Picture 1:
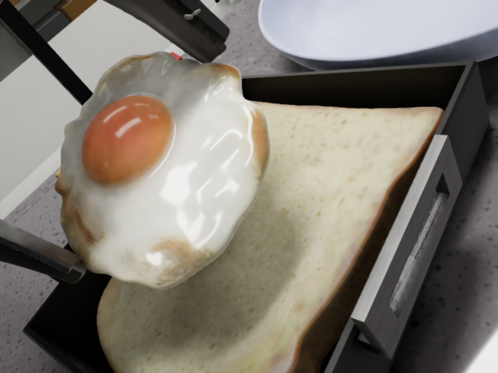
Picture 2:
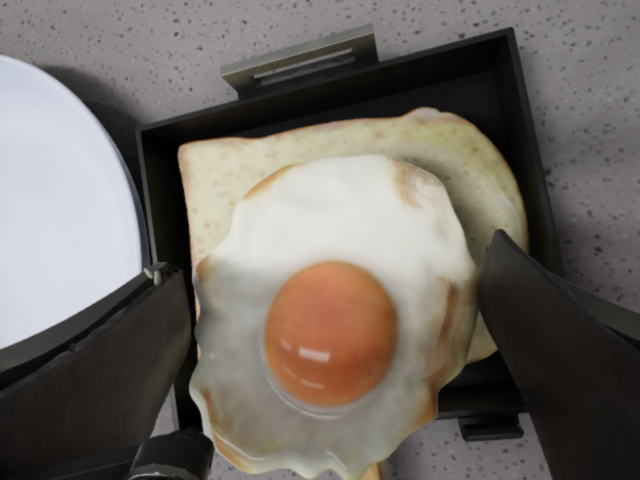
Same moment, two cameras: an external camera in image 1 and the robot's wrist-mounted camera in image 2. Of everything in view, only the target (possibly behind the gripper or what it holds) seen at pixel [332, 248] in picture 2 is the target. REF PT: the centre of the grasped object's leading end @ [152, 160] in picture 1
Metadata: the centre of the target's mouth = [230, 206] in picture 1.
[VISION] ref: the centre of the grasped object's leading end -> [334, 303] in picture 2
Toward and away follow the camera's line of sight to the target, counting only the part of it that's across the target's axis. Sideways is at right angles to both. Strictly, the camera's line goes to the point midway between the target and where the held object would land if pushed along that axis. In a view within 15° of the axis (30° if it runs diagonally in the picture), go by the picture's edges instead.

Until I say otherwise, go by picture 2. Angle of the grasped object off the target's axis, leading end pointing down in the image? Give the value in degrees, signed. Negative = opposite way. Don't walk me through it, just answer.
13

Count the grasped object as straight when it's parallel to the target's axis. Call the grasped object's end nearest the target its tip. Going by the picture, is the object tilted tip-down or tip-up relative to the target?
tip-down

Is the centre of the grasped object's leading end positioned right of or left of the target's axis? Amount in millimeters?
6.2 mm right

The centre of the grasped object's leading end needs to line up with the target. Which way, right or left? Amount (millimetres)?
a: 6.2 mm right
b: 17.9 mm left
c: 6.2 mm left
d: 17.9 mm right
c

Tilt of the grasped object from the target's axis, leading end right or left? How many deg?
6° left

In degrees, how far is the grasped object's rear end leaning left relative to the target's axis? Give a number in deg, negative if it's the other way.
-6

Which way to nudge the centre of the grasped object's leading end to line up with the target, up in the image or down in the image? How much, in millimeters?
18.2 mm up

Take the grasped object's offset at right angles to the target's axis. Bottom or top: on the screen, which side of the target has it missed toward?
bottom

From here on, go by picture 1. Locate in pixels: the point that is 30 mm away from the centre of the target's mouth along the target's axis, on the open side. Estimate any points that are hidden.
[186, 154]

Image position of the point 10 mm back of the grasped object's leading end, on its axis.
[136, 145]

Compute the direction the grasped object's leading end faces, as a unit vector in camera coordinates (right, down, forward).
[0.39, 0.47, 0.79]

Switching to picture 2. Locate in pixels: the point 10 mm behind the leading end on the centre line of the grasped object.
[331, 299]

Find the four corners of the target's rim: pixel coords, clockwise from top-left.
[139, 130], [507, 33], [584, 401], [179, 434]

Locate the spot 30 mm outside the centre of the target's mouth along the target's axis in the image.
[313, 245]

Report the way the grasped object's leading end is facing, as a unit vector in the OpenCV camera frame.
[0.11, 0.26, 0.96]

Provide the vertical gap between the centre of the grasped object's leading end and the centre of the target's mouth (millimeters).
28.2

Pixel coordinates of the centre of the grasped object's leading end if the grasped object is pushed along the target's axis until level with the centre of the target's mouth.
[348, 295]

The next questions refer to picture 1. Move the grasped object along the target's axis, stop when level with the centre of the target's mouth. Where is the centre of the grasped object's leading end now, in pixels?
[194, 205]
